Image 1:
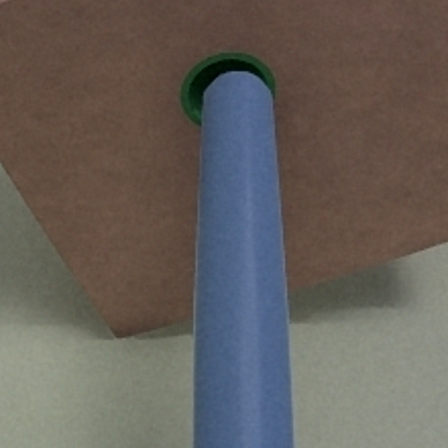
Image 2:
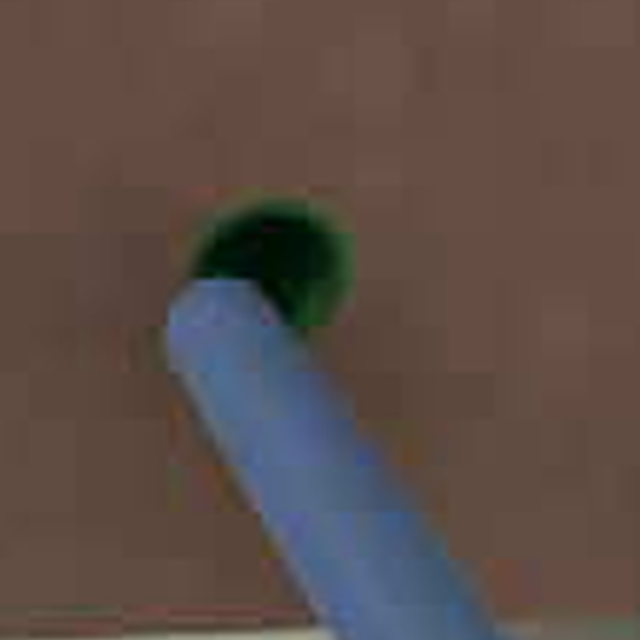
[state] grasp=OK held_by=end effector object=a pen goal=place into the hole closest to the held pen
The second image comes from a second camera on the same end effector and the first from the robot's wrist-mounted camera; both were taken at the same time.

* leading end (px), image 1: (237, 87)
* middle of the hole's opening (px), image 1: (228, 93)
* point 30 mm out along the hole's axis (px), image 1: (259, 220)
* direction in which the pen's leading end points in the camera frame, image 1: [-0.02, -0.86, 0.52]
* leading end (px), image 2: (205, 309)
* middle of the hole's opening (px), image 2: (268, 275)
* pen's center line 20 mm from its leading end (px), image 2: (302, 460)
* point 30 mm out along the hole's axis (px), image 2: (333, 444)
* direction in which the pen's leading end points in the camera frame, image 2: [-0.45, -0.56, 0.69]
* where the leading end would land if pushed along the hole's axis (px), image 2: (188, 255)
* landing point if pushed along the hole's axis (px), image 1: (227, 51)

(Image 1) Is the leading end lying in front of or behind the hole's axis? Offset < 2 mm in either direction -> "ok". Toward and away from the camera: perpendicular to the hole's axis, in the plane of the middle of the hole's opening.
in front

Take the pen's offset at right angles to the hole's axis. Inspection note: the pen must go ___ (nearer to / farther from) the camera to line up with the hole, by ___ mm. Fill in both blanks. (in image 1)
Farther from, 8 mm

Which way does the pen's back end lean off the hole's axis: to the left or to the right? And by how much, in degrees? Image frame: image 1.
11° left

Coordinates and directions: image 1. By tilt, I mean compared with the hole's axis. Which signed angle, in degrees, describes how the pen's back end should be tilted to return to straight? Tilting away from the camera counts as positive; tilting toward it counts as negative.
-18°

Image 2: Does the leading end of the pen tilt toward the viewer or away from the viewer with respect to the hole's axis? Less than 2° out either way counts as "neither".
toward

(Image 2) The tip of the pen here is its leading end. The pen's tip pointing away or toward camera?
toward
